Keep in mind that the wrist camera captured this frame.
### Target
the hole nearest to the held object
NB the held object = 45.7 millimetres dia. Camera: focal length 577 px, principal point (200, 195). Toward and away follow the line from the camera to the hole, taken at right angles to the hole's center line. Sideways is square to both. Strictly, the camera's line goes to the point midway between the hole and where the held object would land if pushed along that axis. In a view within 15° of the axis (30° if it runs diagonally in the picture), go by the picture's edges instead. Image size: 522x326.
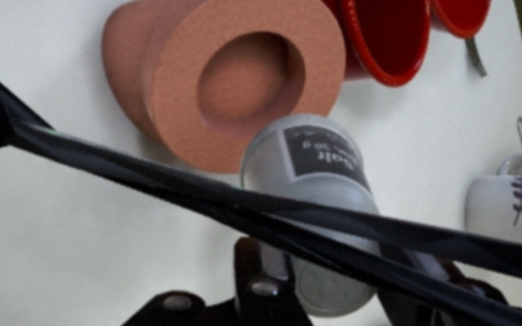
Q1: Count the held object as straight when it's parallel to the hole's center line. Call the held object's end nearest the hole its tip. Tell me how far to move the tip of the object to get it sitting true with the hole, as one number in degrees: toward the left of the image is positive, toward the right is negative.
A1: 9°
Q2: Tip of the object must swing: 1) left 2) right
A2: 1
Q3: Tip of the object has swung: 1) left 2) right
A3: 2
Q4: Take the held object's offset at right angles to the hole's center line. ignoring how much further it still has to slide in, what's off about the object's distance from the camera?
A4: it's too far
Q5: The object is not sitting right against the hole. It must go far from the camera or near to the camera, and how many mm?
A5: Near to the camera, by 13.5 mm.
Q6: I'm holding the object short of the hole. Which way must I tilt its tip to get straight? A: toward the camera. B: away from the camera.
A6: A
